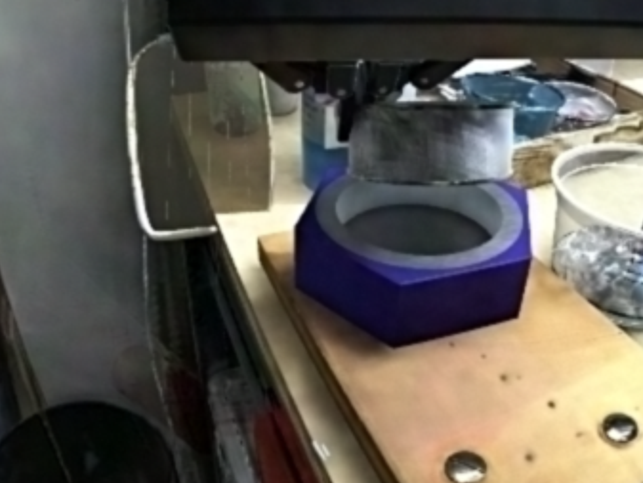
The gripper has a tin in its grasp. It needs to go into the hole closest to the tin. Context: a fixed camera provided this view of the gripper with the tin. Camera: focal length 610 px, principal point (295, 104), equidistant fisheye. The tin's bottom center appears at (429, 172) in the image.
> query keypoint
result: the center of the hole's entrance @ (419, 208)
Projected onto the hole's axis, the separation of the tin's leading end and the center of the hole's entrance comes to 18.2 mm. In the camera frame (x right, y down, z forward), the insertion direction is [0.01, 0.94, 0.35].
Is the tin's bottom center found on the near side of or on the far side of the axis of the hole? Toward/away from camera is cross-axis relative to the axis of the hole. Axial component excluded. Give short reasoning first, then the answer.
Bottom at (429, 172), hole at (419, 208)
Gap along the axis ≈ 18.2 mm
Pushed straight in, it lands at (426, 204)
Its miss has a component of 4.6 px to the far side
Scale that way ≈ 0.96 px/mm
Offset = 4.6 / 0.96 = 4.8 mm
Final answer: far side
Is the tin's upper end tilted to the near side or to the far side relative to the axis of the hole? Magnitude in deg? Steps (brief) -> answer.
If it were straight, the tin would be seen about 64° from end-on
It's seen about 82° from end-on
Its upper end leans 82 - 64 = 18° to the far side, so its bottom points to the near side
Final answer: 18 degrees to the far side
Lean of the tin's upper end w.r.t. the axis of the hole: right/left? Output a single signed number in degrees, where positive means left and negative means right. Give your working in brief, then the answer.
Bottom at (429, 172)
30 mm back along its center line: (430, 113)
If it were straight, that would be at (434, 117)
The difference has a component of 3.9 px left
At about 2.01 px/mm, that's 3.9 / 2.01 = 1.9 mm
Its upper end leans asin(1.9 / 30) = 4° that way, so its bottom points right
Final answer: 4
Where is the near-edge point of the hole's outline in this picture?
(414, 255)
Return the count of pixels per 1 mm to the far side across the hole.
1.0
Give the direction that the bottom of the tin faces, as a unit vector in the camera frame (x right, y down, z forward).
[0.00, 1.00, 0.04]
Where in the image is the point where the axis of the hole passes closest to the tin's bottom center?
(422, 176)
